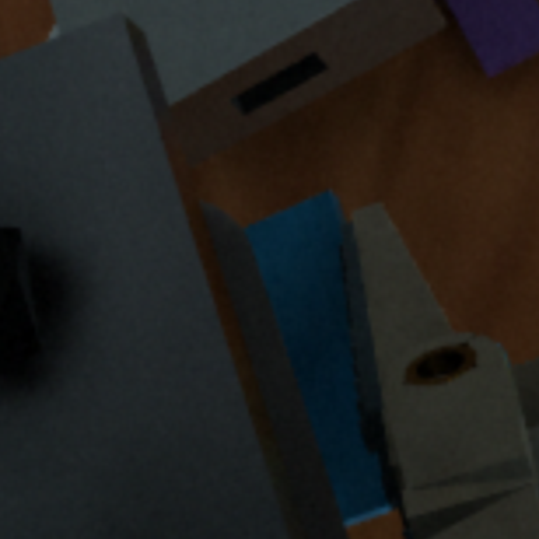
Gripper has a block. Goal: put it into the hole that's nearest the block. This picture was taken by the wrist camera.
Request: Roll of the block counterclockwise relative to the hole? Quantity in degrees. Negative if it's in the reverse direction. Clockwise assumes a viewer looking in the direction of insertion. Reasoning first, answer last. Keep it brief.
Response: Across its leading end, its midline runs from [248, 232] to [333, 194]
Matched to the hole, that would run from [248, 232] to [334, 194]
So it's rolled about 0°
So: 0
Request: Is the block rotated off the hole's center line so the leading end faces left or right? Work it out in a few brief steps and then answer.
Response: Leading end at [290, 213]
30 mm back along its center line: [347, 403]
If it were straight, that would be at [359, 395]
The difference has a component of 13.5 px left
At about 7.32 px/mm, that's 13.5 / 7.32 = 1.8 mm
Its tail end leans asin(1.8 / 30) = 3° that way, so its leading end points right
So: Right
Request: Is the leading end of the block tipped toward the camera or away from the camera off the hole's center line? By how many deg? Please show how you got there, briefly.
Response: If it were straight, the block would be seen about 61° from end-on
It's seen about 65° from end-on
Its tail end leans 65 - 61 = 4° away from the camera, so its leading end points toward the camera
So: Toward, 4°
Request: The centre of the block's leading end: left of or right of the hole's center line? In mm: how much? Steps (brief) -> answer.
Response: Leading end at [290, 213], hole at [278, 84]
Gap along the axis ≈ 23.1 mm
Pushed straight in, it lands at [246, 96]
Its miss has a component of 34.5 px left
Scale that way ≈ 6.12 px/mm
Offset = 34.5 / 6.12 = 5.6 mm
So: Left, 5.6 mm
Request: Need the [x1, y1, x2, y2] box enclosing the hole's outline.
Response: [228, 51, 329, 115]
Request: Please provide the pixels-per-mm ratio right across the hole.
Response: 6.1
